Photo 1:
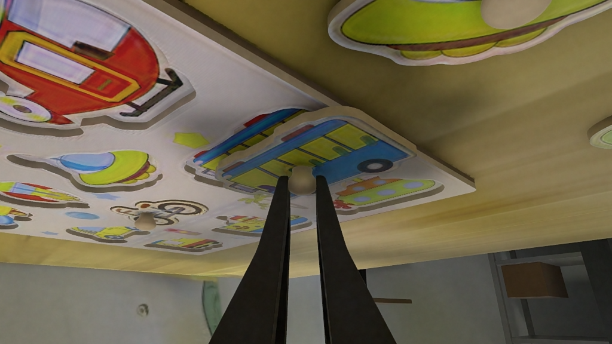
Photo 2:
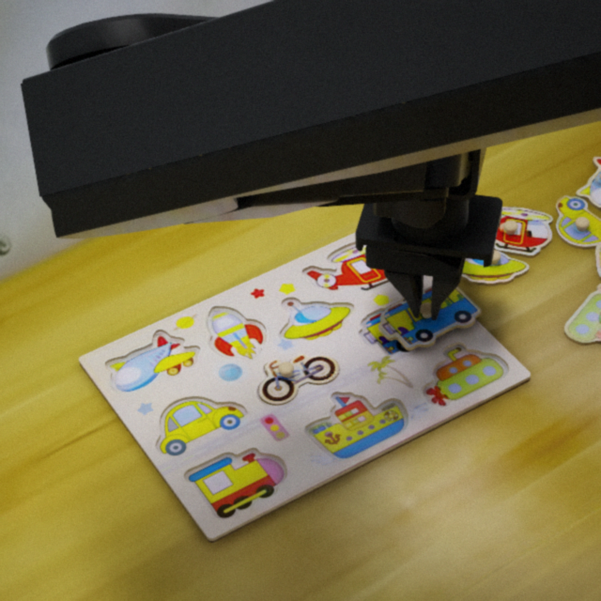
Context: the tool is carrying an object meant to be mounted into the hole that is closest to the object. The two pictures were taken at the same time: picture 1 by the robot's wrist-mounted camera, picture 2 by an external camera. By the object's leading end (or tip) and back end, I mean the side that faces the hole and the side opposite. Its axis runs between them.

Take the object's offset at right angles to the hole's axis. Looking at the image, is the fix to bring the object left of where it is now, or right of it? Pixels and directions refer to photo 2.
The fix is to bring it left.
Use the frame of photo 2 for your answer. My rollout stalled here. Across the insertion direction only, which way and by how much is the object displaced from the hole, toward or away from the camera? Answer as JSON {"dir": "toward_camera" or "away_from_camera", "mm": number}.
{"dir": "away_from_camera", "mm": 2}
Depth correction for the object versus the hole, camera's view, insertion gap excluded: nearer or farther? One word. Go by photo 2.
nearer
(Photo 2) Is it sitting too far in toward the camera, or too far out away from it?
Too far out away from it
